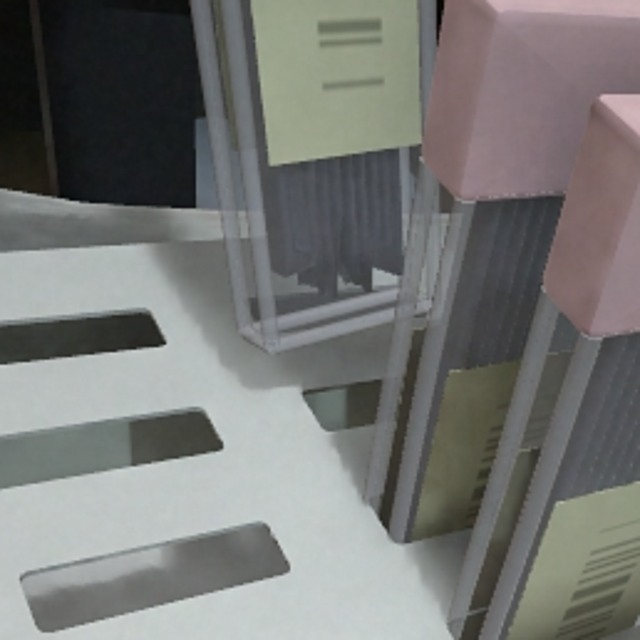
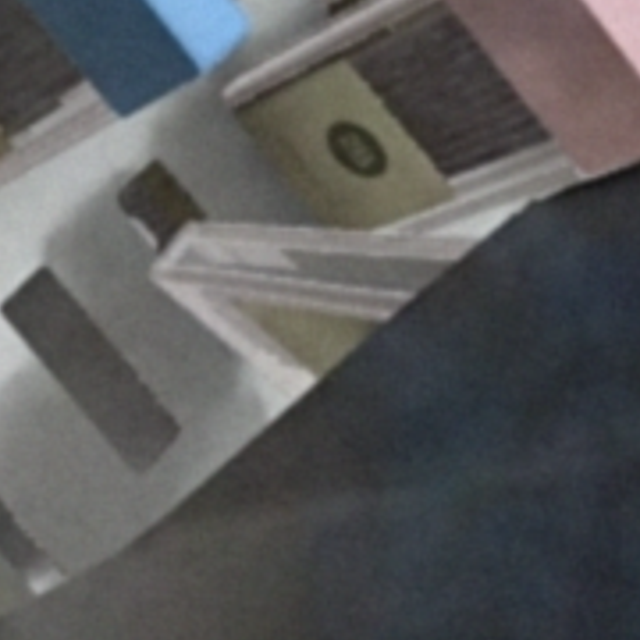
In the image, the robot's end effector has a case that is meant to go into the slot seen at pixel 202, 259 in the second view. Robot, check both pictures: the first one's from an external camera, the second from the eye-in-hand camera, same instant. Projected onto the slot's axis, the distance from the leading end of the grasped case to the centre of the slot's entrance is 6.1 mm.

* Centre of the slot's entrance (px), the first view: (401, 397)
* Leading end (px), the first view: (344, 323)
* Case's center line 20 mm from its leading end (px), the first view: (324, 67)
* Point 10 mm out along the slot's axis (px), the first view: (418, 305)
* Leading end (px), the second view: (248, 320)
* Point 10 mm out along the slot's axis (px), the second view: (267, 234)
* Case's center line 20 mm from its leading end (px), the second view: (353, 338)
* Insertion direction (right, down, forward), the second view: [-0.46, 0.12, 0.88]
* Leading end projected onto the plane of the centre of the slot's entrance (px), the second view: (209, 332)
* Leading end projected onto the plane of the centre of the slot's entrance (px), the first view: (337, 379)

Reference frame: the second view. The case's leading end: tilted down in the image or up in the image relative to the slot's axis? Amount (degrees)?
Up, 9 degrees

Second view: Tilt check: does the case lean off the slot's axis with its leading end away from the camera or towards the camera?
Away

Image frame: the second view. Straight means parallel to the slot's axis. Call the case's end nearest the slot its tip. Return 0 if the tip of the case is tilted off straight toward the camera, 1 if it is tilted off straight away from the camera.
1

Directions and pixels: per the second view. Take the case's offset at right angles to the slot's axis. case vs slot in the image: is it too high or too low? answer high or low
low

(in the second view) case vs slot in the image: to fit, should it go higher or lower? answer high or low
high

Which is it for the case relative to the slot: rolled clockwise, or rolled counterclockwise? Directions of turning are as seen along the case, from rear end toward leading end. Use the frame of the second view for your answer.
Counterclockwise

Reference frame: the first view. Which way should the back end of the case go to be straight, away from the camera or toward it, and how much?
Toward the camera, 13 degrees.
